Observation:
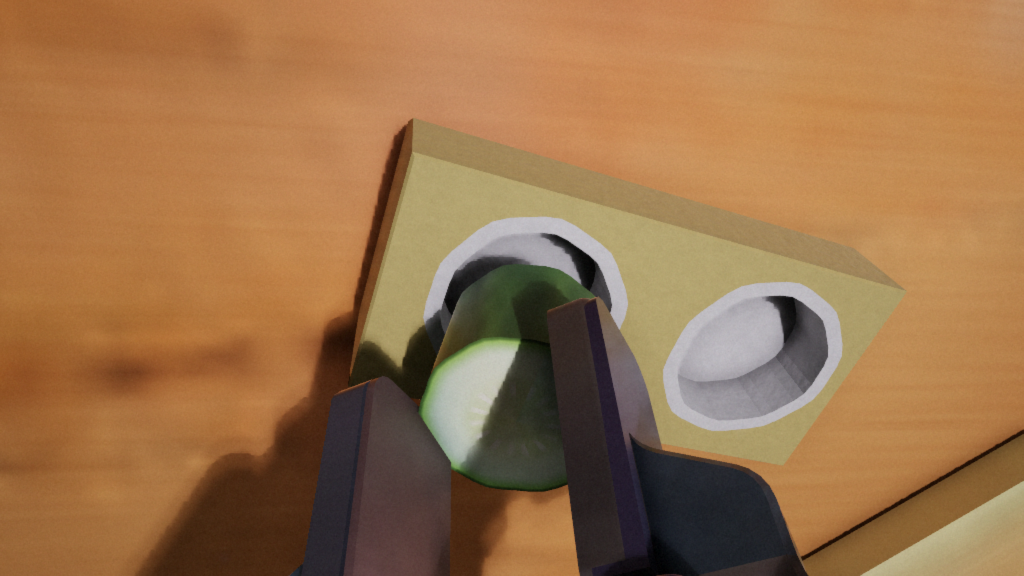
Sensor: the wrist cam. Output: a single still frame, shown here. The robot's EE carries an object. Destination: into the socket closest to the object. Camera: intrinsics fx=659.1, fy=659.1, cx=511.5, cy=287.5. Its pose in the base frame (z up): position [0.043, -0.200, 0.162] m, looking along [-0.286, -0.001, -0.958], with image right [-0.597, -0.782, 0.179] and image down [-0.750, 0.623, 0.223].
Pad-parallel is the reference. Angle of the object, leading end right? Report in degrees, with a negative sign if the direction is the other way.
2
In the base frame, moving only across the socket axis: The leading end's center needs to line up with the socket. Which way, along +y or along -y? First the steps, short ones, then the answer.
Move right ≈ 0.7 mm, along [-0.39, -0.91, 0.13]
Move farther from the camera ≈ -2.4 mm, along [-0.90, 0.35, -0.28]
y: 0.7 × -0.91 + -2.4 × 0.35 = -1.5 mm
So: -y
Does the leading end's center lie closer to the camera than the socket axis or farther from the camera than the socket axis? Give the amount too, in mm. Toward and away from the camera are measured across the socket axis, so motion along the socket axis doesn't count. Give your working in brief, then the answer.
Leading end at [529, 339], socket at [526, 310]
Gap along the axis ≈ 5.6 mm
Pushed straight in, it lands at [525, 322]
Its miss has a component of 10.7 px farther from the camera
Scale that way ≈ 4.37 px/mm
Offset = 10.7 / 4.37 = 2.4 mm
So: Farther, 2.4 mm
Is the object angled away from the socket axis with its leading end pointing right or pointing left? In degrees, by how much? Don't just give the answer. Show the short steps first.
Leading end at [529, 339]
20 mm back along its center line: [517, 409]
If it were straight, that would be at [547, 411]
The difference has a component of 28.3 px left
At about 6.36 px/mm, that's 28.3 / 6.36 = 4.4 mm
Its rear end leans asin(4.4 / 20) = 13° that way, so its leading end points right
So: Right, 13°
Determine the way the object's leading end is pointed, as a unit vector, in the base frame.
[0.05, -0.40, -0.92]
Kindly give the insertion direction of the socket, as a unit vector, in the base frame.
[0.21, -0.22, -0.95]
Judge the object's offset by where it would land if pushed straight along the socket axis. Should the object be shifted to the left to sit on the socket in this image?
No
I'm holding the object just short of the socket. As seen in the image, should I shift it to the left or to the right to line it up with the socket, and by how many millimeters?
To the right, 0.7 mm
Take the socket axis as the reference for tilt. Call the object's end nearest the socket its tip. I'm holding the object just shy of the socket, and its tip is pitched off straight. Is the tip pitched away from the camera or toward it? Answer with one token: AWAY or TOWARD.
AWAY
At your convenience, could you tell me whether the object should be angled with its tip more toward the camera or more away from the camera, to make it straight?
Toward
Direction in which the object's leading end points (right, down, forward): [0.12, -0.49, 0.87]
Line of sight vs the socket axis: 34°
